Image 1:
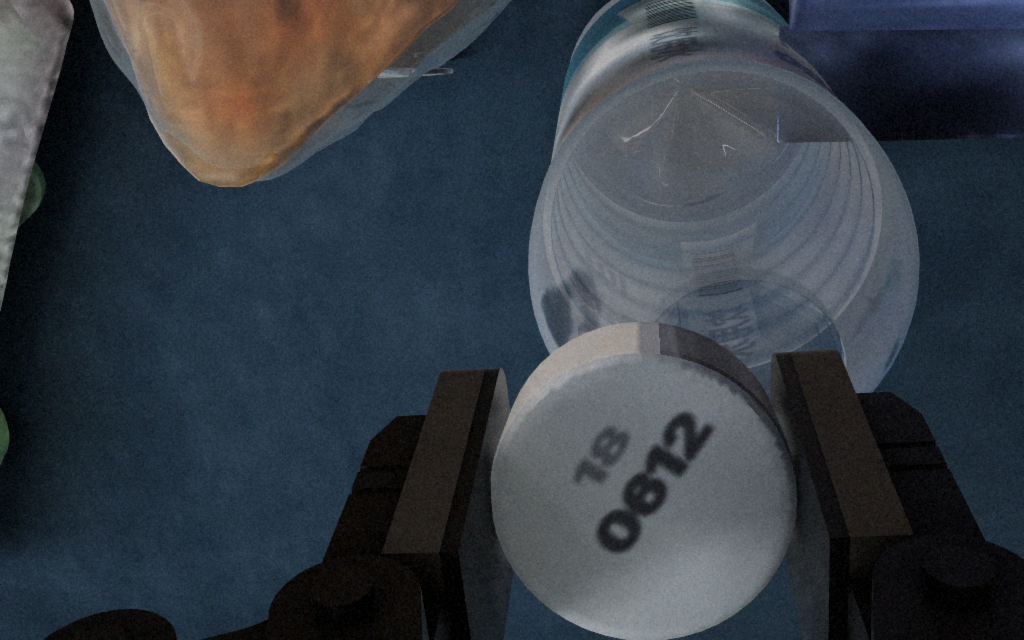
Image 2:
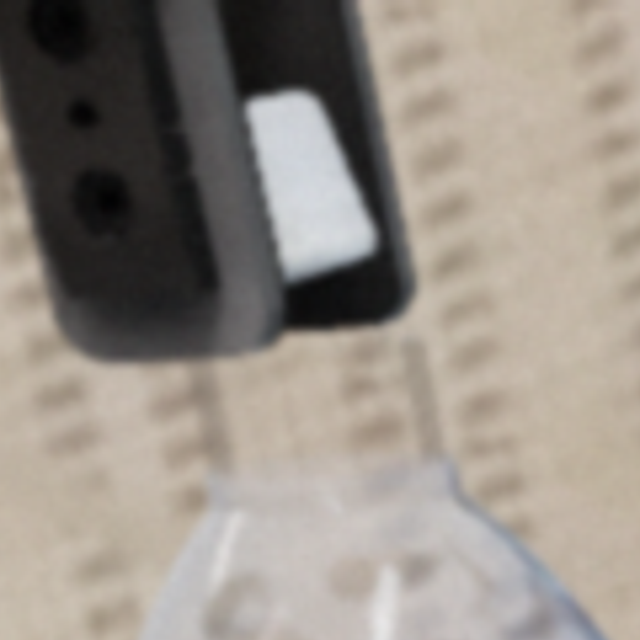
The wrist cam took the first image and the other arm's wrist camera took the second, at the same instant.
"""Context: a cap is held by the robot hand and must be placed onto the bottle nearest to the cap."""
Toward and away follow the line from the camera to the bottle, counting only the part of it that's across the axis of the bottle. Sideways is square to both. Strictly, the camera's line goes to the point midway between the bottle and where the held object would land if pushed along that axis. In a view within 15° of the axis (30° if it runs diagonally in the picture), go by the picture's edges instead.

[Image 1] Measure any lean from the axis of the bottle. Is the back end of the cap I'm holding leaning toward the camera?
Yes.
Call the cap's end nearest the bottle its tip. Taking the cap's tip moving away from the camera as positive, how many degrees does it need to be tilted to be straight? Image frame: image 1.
-14°
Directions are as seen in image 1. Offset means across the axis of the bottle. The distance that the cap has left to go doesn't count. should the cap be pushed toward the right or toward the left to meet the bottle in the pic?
toward the right
